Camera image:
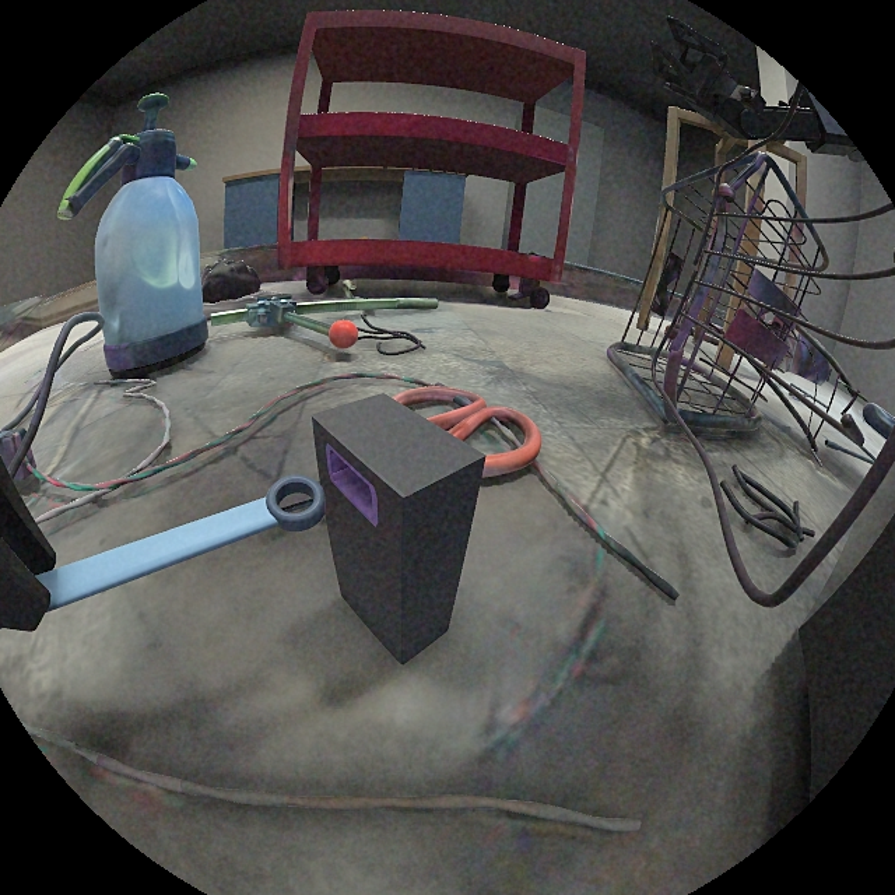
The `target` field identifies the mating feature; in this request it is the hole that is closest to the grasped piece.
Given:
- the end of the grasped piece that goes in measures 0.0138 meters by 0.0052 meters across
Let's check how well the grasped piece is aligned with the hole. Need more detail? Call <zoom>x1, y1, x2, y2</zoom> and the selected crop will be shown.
<zoom>40, 360, 380, 700</zoom>
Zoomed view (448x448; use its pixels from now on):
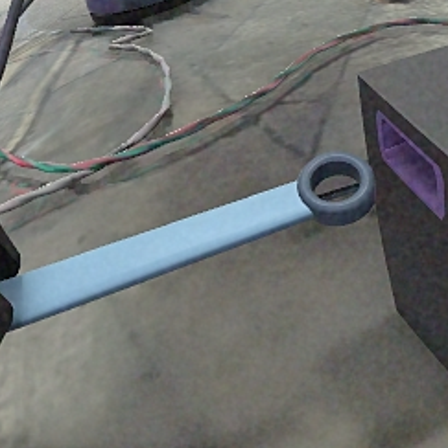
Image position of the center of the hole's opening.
(407, 162)
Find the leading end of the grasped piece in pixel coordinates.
(372, 175)
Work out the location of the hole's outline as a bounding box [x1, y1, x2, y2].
[380, 116, 438, 212]
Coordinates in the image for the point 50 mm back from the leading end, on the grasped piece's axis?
(115, 266)
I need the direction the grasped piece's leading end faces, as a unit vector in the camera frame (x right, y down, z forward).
[0.78, -0.28, 0.56]
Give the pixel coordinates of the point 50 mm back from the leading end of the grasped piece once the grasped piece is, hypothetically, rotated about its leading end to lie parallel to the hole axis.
(115, 288)
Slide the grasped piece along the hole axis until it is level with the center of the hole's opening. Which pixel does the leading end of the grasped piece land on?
(400, 163)
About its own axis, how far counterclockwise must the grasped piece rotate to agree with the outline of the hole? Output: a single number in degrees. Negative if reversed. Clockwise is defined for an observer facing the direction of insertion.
+11
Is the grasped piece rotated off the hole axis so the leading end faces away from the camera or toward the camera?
Toward
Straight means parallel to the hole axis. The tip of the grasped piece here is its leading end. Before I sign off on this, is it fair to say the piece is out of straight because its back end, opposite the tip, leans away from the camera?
Yes
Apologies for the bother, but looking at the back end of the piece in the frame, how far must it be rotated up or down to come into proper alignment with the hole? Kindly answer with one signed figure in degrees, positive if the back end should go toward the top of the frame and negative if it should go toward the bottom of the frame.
-4°
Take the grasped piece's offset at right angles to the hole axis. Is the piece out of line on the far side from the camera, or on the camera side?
On the far side from the camera, 4 mm.
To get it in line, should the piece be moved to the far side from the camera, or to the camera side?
To the camera side, 4 mm.
